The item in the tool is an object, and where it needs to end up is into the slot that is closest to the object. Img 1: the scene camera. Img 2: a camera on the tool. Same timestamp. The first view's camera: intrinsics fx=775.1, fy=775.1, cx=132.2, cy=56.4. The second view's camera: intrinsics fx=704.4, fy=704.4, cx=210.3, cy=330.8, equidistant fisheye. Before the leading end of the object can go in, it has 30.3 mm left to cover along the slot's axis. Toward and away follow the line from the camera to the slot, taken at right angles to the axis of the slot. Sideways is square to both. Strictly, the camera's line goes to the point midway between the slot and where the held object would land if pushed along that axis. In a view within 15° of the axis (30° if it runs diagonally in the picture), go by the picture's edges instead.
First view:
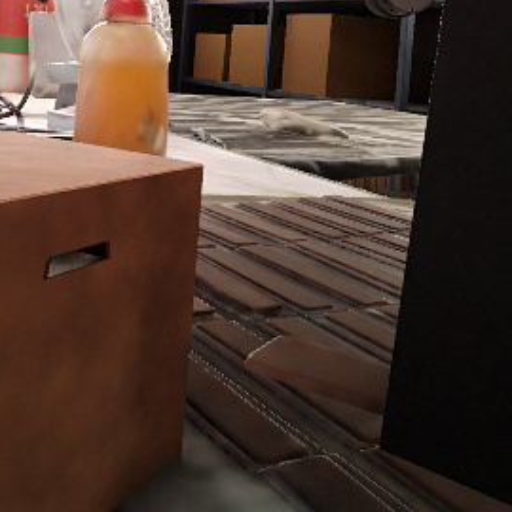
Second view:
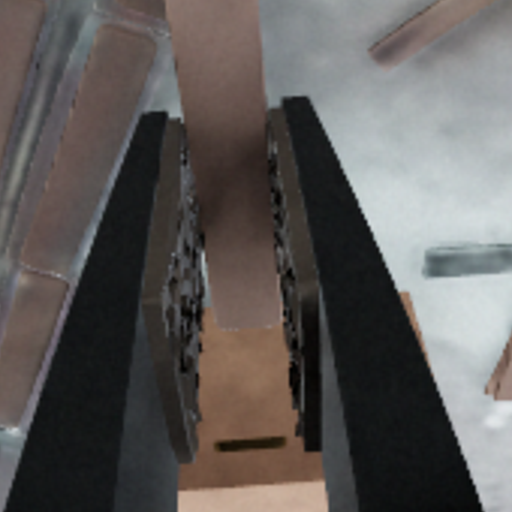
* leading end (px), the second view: (249, 329)
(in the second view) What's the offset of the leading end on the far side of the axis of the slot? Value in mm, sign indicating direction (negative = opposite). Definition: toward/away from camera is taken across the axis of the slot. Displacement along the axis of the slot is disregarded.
3.7
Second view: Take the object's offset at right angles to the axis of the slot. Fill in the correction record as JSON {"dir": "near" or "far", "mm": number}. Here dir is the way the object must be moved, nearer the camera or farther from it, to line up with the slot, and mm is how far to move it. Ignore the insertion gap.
{"dir": "near", "mm": 3.7}
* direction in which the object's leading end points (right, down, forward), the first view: [-0.82, -0.08, 0.56]
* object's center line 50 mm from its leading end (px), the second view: (220, 73)
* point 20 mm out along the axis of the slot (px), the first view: (198, 291)
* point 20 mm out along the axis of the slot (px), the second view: (242, 382)
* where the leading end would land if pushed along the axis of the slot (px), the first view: (67, 288)
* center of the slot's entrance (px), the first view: (79, 258)
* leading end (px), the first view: (260, 347)
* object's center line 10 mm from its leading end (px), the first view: (340, 372)
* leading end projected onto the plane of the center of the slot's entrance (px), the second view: (259, 429)
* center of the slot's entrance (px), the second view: (250, 444)
